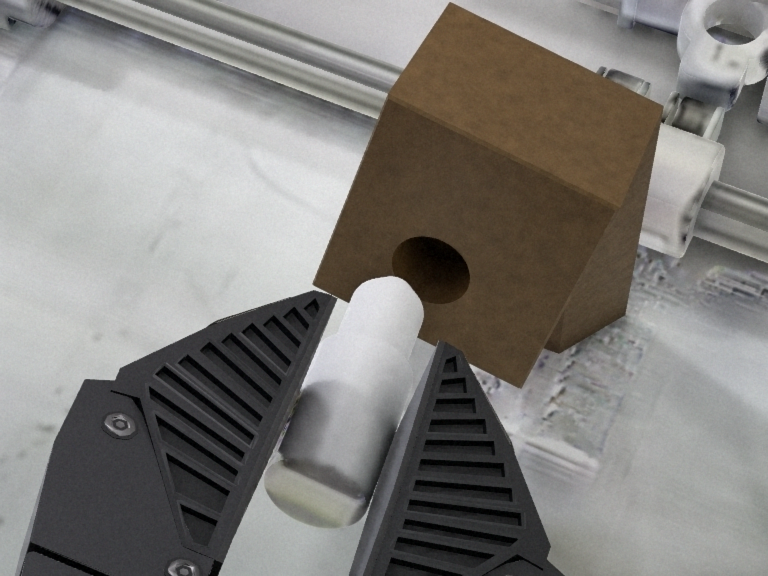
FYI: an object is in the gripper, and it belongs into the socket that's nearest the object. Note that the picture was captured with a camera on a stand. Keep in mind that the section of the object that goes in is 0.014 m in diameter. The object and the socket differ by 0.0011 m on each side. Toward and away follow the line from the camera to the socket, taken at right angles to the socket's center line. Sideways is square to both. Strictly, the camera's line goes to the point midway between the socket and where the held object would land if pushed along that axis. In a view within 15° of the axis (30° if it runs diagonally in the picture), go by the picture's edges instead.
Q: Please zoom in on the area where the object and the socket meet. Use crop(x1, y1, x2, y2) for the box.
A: crop(130, 156, 550, 576)
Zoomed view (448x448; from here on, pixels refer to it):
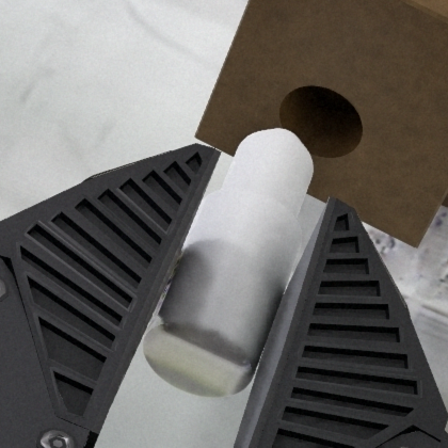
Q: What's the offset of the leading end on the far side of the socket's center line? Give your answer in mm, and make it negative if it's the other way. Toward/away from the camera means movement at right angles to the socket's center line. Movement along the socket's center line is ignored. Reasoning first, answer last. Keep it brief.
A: Leading end at (283,140), socket at (320,122)
Gap along the axis ≈ 14.7 mm
Pushed straight in, it lands at (309,94)
Its miss has a component of 19.0 px closer to the camera
Scale that way ≈ 4.14 px/mm
Offset = 19.0 / 4.14 = 4.6 mm
Answer: -4.6
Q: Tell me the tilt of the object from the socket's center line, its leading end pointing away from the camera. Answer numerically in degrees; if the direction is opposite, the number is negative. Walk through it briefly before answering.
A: Leading end at (283,140)
50 mm back along its center line: (199,354)
If it were straight, that would be at (179,323)
The difference has a component of 19.1 px farther from the camera
At about 4.22 px/mm, that's 19.1 / 4.22 = 4.5 mm
Its rear end leans asin(4.5 / 50) = 5° that way, so its leading end points closer to the camera
Answer: -5
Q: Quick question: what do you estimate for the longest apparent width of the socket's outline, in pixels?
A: 88 px
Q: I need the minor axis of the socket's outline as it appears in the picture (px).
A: 67 px
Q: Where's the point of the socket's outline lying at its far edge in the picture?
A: (304,150)
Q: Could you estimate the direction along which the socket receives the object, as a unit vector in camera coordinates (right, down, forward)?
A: [0.33, -0.58, 0.75]
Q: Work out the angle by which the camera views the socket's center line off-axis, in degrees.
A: 41°
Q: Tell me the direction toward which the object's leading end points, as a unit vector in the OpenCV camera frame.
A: [0.27, -0.68, 0.68]
